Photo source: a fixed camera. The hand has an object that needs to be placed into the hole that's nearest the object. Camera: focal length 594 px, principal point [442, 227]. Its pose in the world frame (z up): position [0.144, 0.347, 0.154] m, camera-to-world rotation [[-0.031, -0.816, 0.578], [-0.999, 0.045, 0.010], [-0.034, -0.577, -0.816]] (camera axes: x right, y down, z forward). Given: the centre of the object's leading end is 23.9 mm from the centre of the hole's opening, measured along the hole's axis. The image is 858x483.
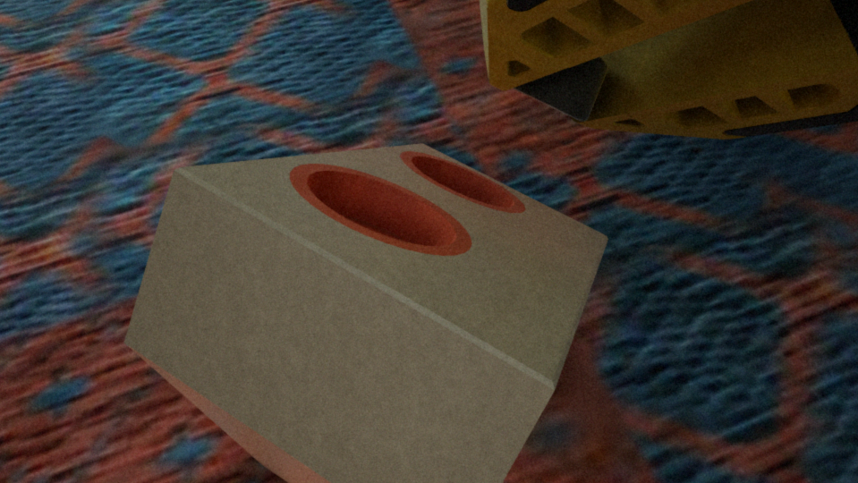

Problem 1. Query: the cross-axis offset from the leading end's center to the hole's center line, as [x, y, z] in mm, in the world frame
[-1.0, 7.6, 5.2]
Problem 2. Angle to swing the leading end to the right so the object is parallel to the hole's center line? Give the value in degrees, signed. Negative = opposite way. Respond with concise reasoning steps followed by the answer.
Leading end at [536, 99]
10 mm back along its center line: [556, 59]
If it were straight, that would be at [555, 59]
The difference has a component of 1.1 px to the right
At about 4.33 px/mm, that's 1.1 / 4.33 = 0.3 mm
Its back end leans asin(0.3 / 10) = 2° that way, so its leading end points to the left
Answer: 2
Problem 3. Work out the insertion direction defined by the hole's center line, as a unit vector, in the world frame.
[-0.53, 0.43, -0.73]
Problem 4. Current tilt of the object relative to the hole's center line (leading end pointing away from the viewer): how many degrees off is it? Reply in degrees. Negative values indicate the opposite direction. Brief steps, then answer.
If it were straight, the object would be seen about 88° from end-on
It's seen about 91° from end-on
Its back end leans 91 - 88 = 3° away from the viewer, so its leading end points toward the viewer
Answer: -3
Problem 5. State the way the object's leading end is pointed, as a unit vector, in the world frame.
[-0.56, 0.47, -0.69]
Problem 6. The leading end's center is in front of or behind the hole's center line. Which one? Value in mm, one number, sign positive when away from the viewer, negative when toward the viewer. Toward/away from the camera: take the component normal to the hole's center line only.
5.2
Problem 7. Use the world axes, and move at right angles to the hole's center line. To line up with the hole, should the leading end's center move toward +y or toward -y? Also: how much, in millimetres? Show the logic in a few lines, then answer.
Move to the right ≈ -7.7 mm, along [-0.38, -0.89, -0.25]
Move away from the viewer ≈ -5.2 mm, along [0.76, -0.15, -0.64]
y: -7.7 × -0.89 + -5.2 × -0.15 = 7.6 mm
Answer: +y, 7.6 mm
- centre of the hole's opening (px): [463, 180]
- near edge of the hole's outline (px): [456, 192]
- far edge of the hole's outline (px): [469, 171]
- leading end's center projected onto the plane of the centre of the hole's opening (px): [493, 189]
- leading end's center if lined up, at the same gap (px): [505, 86]
